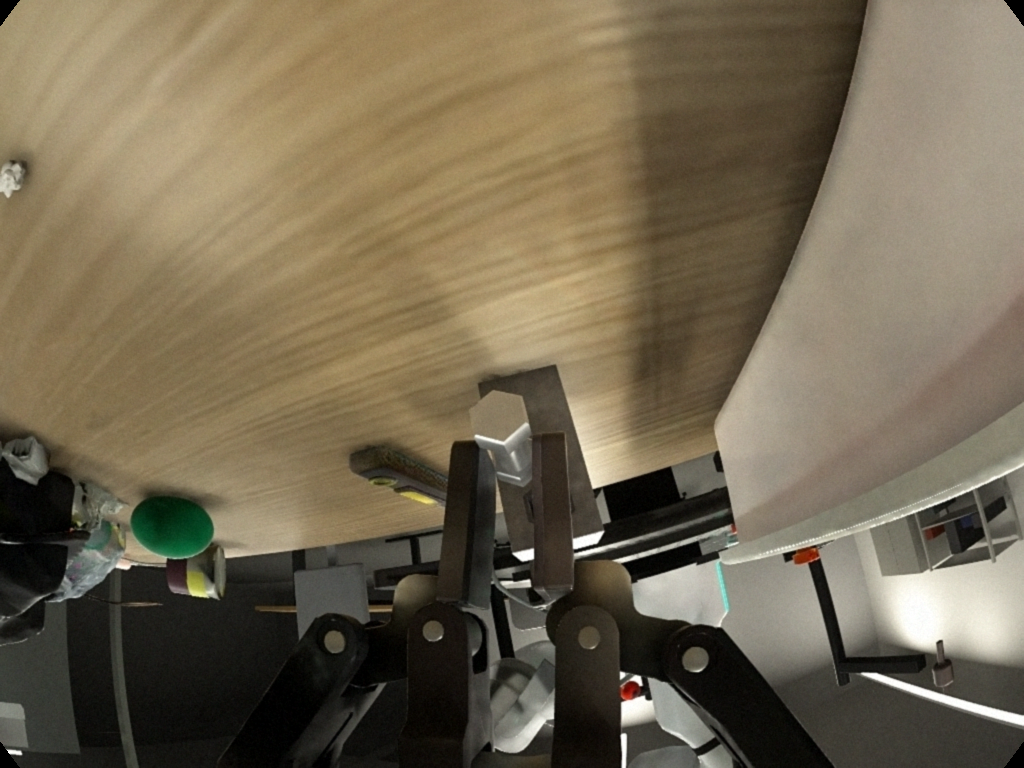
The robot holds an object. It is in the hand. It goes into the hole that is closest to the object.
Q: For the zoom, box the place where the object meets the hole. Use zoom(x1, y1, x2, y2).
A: zoom(470, 420, 630, 580)
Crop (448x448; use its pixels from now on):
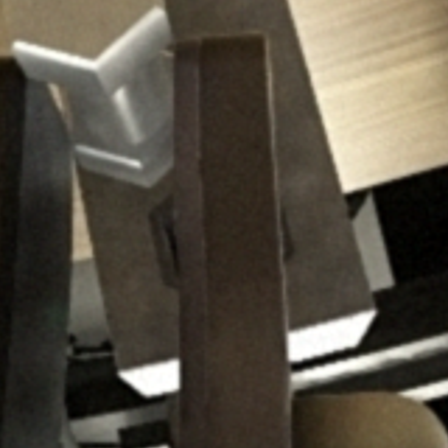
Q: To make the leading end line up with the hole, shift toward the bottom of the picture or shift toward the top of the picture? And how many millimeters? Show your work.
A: Leading end at (136, 124), hole at (221, 234)
Gap along the axis ≈ 37.6 mm
Pushed straight in, it lands at (167, 211)
Its miss has a component of 24.8 px toward the top of the picture
Scale that way ≈ 7.65 px/mm
Offset = 24.8 / 7.65 = 3.2 mm
Answer: down, 3.2 mm
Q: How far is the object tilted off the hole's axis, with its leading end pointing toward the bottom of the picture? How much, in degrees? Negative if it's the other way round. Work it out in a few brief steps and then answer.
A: Leading end at (136, 124)
20 mm back along its center line: (102, 45)
If it were straight, that would be at (111, 52)
The difference has a component of 7.4 px toward the top of the picture
At about 11.3 px/mm, that's 7.4 / 11.3 = 0.7 mm
Its tail end leans asin(0.7 / 20) = 2° that way, so its leading end points toward the bottom of the picture
Answer: +2
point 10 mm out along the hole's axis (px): (217, 216)
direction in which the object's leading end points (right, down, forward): [0.15, 0.49, 0.86]
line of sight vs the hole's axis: 12°
